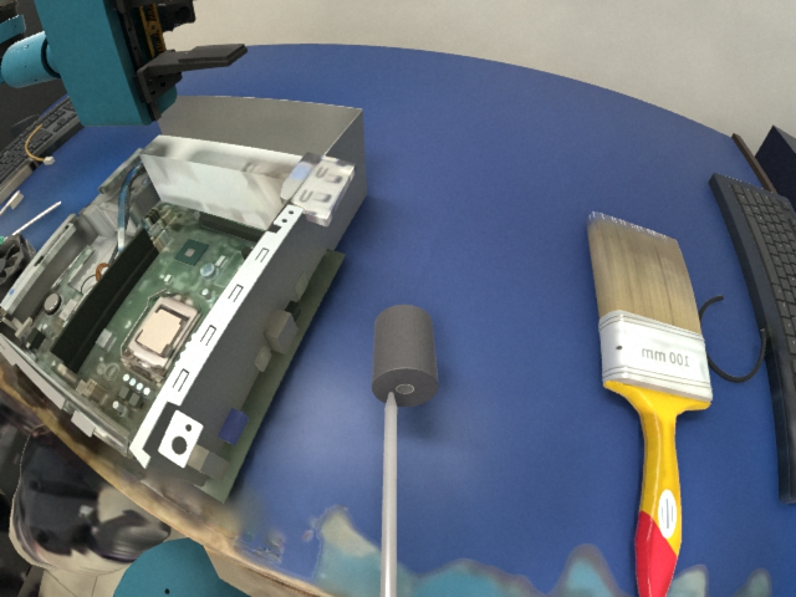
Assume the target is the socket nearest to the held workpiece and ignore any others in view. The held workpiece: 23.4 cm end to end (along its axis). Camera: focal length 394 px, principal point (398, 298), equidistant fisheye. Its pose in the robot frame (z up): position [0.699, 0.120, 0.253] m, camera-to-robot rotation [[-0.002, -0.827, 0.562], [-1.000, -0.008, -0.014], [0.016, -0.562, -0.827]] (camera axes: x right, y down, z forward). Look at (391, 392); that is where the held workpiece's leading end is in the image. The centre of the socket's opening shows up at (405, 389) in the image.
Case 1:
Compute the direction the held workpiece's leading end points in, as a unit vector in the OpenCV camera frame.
[0.01, -0.58, 0.81]
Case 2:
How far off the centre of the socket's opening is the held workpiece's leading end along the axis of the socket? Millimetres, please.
3 mm
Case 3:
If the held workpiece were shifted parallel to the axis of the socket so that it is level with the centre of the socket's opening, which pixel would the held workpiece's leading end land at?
(391, 388)
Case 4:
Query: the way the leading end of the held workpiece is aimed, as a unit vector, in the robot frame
[0.94, -0.02, -0.34]
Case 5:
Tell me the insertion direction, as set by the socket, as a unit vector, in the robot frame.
[0.97, 0.00, -0.25]
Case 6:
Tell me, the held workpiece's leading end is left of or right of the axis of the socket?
left
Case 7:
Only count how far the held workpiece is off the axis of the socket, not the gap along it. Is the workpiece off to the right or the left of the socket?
It's off to the left.
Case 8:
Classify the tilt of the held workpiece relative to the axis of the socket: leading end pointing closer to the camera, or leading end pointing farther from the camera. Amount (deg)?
farther, 5.5 deg
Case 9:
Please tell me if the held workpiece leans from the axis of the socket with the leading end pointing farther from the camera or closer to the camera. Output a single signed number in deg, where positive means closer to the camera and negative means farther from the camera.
-5.5
